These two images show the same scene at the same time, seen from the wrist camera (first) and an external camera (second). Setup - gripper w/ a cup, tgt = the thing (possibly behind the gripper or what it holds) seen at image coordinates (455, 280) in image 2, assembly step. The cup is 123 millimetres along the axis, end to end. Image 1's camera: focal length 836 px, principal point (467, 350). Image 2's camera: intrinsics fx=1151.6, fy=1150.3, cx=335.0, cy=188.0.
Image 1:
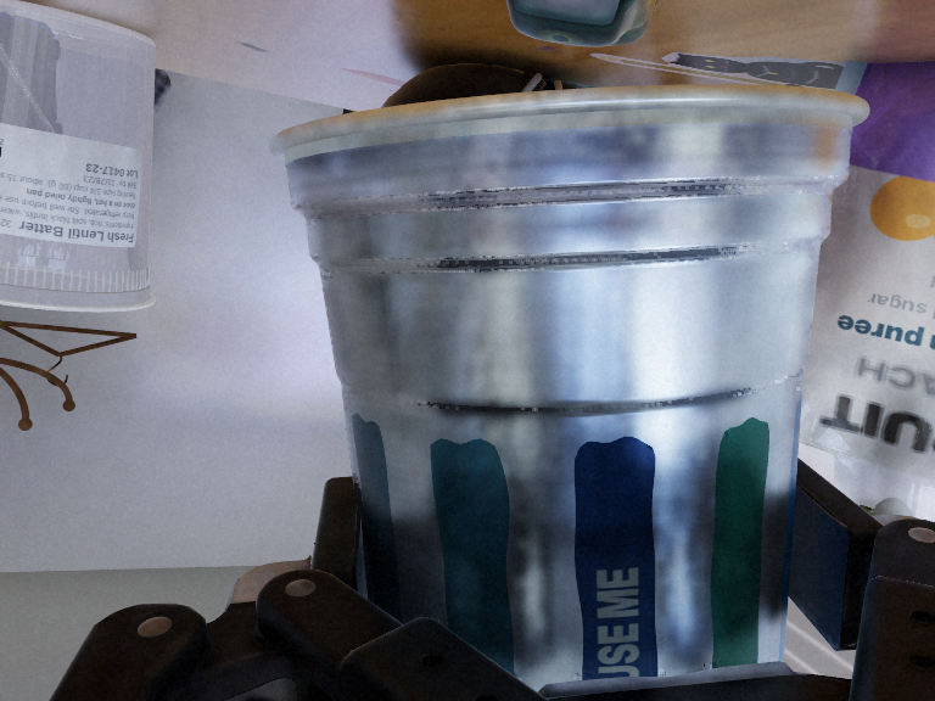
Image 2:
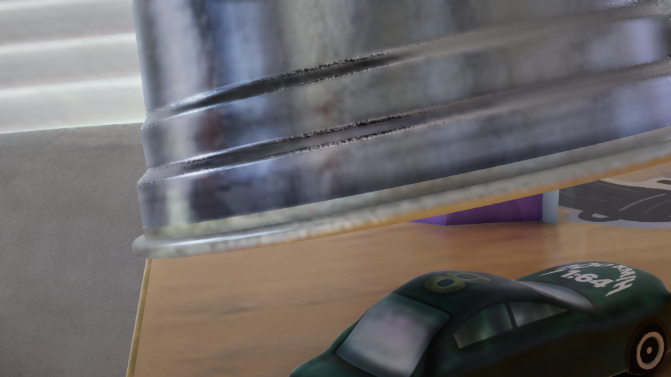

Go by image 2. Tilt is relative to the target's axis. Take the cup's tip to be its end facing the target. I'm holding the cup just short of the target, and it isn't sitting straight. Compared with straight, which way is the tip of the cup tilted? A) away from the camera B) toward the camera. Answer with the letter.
B
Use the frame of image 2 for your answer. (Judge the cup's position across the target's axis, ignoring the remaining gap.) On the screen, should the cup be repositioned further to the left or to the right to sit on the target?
It should be repositioned further to the right.
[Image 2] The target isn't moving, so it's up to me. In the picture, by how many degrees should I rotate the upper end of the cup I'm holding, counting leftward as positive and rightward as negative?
-7°
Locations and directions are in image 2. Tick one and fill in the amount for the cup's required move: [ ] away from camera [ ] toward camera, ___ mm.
Toward camera, 0.7 mm
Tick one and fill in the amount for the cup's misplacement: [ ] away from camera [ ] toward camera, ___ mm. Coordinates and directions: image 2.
Away from camera, 0.7 mm
